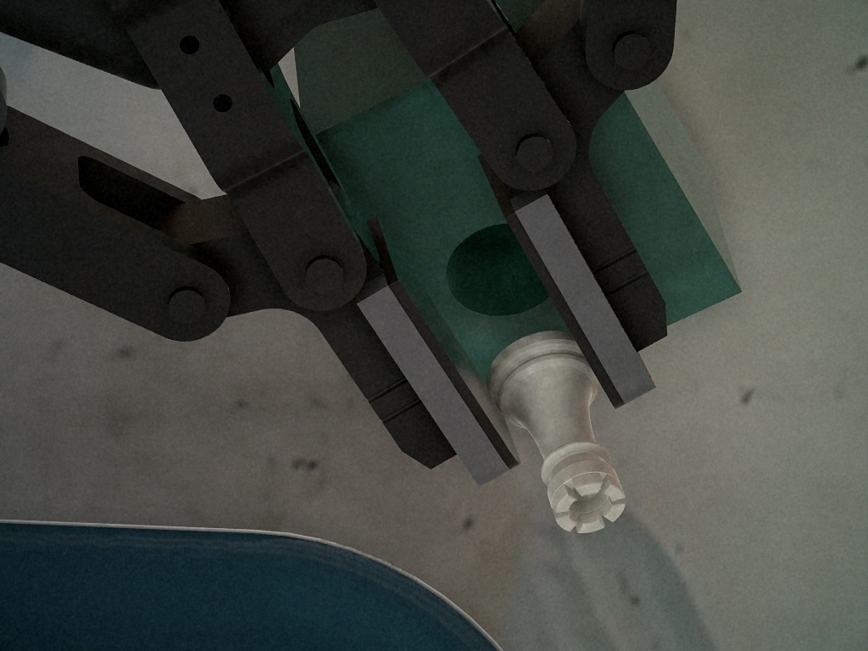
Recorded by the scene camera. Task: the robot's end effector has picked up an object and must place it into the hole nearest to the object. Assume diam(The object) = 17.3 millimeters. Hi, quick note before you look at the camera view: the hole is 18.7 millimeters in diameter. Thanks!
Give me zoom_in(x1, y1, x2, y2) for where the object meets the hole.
zoom_in(300, 150, 700, 550)
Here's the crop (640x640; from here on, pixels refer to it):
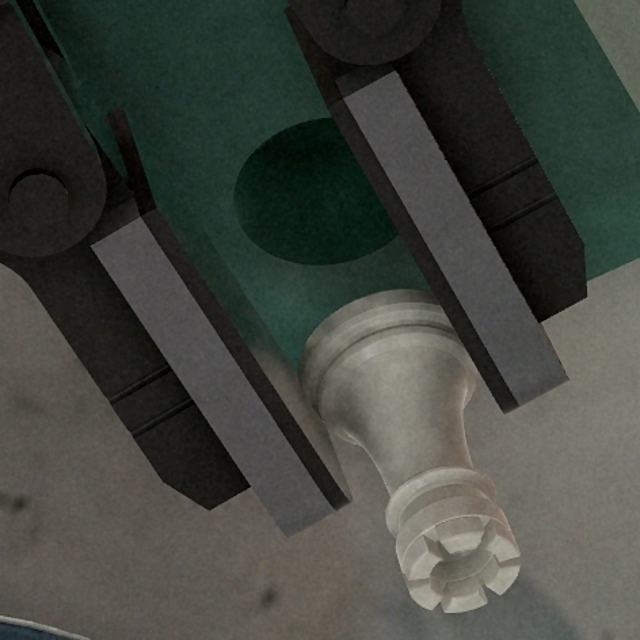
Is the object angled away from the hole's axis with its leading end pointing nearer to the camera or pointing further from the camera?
nearer
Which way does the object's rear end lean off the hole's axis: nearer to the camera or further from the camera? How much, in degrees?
further, 4°
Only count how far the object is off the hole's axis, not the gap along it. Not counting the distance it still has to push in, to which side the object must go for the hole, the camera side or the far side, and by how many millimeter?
To the camera side, 1.9 mm.
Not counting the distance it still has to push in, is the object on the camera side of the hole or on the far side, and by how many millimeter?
On the far side, 1.9 mm.
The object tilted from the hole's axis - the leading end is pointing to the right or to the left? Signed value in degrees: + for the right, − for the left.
-6
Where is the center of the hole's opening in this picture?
(328, 192)
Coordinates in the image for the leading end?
(384, 351)
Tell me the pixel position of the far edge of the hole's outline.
(342, 262)
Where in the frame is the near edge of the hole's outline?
(313, 119)
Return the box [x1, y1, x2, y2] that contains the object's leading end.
[295, 283, 473, 416]
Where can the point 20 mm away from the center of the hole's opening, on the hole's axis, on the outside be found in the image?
(354, 326)
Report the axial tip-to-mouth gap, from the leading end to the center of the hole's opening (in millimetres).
22.2 mm
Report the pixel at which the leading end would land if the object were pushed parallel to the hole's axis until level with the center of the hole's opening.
(354, 202)
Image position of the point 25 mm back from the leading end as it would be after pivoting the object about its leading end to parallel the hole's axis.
(422, 536)
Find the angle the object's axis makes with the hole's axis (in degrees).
7°
